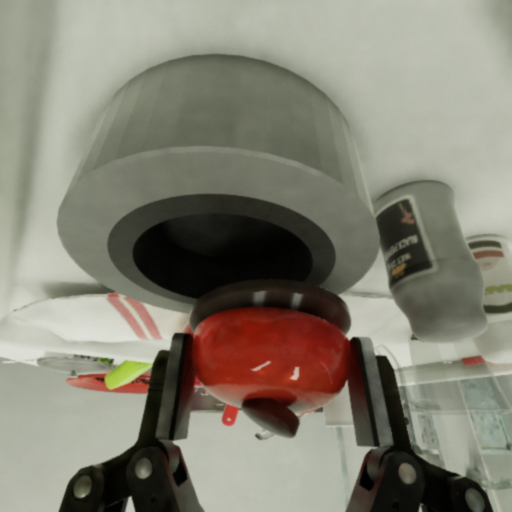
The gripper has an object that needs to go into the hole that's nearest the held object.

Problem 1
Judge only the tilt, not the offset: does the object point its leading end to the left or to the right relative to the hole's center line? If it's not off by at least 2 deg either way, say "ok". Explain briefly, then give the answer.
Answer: Leading end at (269, 320)
30 mm back along its center line: (269, 390)
If it were straight, that would be at (270, 391)
The difference has a component of 1.2 px to the left
At about 2.46 px/mm, that's 1.2 / 2.46 = 0.5 mm
Its back end leans asin(0.5 / 30) = 1° that way, so its leading end points to the right
=> ok
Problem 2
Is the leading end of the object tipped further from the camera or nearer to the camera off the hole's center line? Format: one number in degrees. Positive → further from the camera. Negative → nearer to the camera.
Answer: 6
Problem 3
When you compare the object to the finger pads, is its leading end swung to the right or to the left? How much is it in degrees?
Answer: 0 deg
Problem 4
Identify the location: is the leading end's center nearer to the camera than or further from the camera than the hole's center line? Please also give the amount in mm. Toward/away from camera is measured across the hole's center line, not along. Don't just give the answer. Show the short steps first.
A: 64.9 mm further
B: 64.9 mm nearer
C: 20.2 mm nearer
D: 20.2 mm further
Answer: Leading end at (269, 320), hole at (224, 269)
Gap along the axis ≈ 15.8 mm
Pushed straight in, it lands at (268, 289)
Its miss has a component of 19.6 px further from the camera
Scale that way ≈ 0.97 px/mm
Offset = 19.6 / 0.97 = 20.2 mm
=> D
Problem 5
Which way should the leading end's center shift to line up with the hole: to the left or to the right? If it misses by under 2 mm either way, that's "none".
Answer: left
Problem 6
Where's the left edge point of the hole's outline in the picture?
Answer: (137, 267)
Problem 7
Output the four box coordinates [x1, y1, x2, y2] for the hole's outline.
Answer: [132, 213, 313, 302]
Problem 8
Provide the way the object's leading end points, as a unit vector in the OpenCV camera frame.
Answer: [0.02, -0.80, 0.60]
